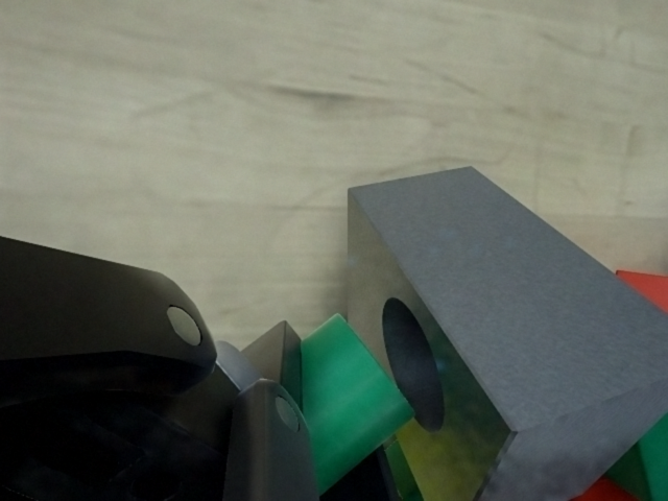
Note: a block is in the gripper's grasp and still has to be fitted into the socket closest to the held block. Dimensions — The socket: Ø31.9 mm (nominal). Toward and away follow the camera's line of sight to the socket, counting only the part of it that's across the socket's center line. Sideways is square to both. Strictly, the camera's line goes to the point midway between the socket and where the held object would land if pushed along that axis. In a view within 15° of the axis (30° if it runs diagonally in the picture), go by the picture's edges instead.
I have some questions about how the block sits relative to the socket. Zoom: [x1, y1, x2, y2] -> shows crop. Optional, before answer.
[210, 210, 480, 480]
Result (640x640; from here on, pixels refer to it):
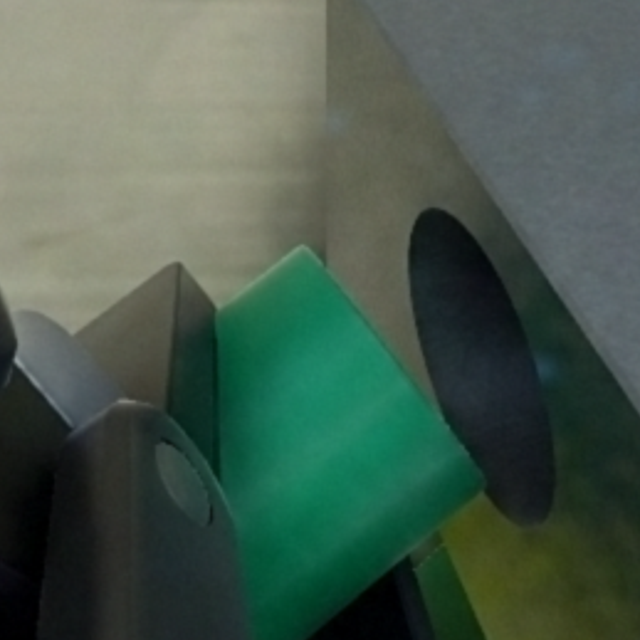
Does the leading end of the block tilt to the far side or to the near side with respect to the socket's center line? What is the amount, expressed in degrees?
Near side, 13°
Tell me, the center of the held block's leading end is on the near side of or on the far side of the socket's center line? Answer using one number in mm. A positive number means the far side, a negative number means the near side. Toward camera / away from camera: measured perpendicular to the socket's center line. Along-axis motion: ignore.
+3.1
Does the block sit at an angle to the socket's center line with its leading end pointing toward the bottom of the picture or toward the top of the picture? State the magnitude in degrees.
Up, 22°
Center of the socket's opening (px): (470, 361)
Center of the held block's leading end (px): (391, 358)
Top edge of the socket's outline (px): (421, 211)
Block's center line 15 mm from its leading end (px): (276, 451)
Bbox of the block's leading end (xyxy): [304, 242, 489, 484]
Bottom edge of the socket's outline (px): (525, 528)
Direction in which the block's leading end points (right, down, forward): [0.79, -0.60, 0.11]
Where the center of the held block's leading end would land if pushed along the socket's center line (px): (453, 340)
